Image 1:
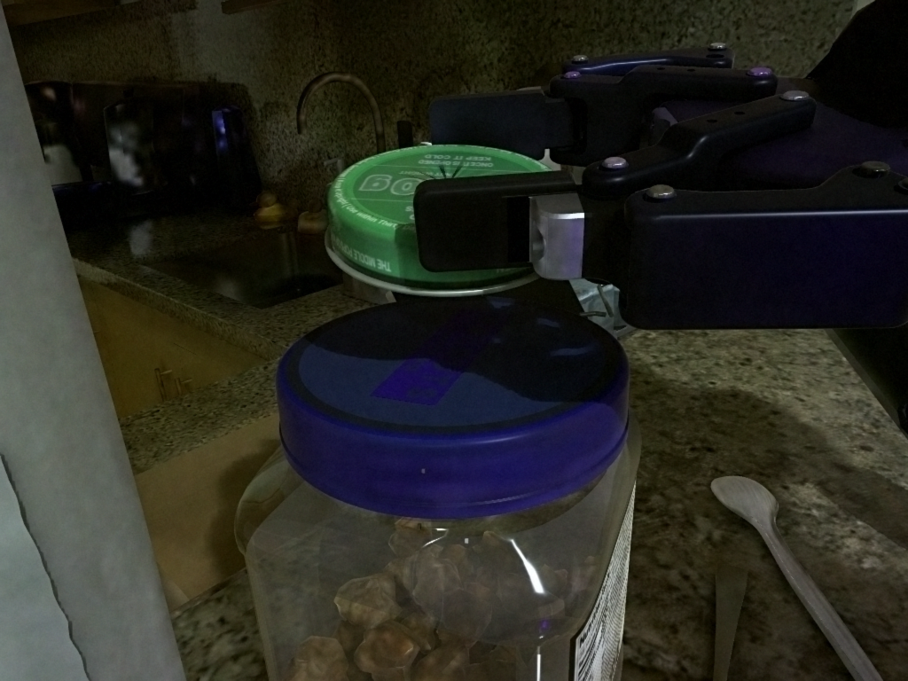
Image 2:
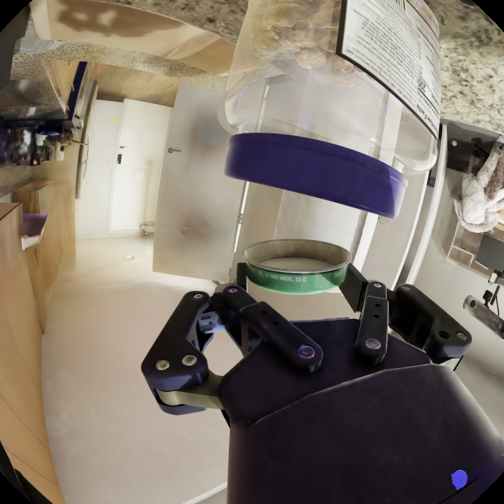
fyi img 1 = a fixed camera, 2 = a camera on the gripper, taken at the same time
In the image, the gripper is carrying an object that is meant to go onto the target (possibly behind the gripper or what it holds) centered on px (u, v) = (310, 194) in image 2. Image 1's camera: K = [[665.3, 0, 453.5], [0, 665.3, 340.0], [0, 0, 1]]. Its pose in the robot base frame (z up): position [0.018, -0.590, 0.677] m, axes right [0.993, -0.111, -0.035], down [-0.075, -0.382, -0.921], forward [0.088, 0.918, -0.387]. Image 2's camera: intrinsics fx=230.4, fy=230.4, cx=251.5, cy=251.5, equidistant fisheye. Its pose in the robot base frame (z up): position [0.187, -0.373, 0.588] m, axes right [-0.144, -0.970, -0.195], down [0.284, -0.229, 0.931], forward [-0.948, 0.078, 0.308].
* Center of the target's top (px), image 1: (451, 349)

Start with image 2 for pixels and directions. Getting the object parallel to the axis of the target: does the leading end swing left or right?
Right
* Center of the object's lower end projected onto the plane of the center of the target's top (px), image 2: (311, 194)
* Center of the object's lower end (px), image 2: (297, 250)
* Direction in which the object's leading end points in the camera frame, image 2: [-0.02, -0.96, -0.28]
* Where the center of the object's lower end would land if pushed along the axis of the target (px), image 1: (452, 350)
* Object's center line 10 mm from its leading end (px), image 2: (296, 264)
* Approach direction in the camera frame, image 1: [0.04, 0.92, 0.39]
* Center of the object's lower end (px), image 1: (448, 234)
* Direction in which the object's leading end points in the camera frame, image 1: [0.00, 0.81, 0.58]
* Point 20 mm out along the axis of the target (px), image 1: (449, 292)
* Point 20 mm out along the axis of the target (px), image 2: (303, 223)

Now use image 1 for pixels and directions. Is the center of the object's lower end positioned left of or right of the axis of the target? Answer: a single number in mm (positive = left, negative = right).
-0.4

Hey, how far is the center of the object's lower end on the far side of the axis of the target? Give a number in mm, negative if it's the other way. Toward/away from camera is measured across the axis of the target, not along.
-0.2
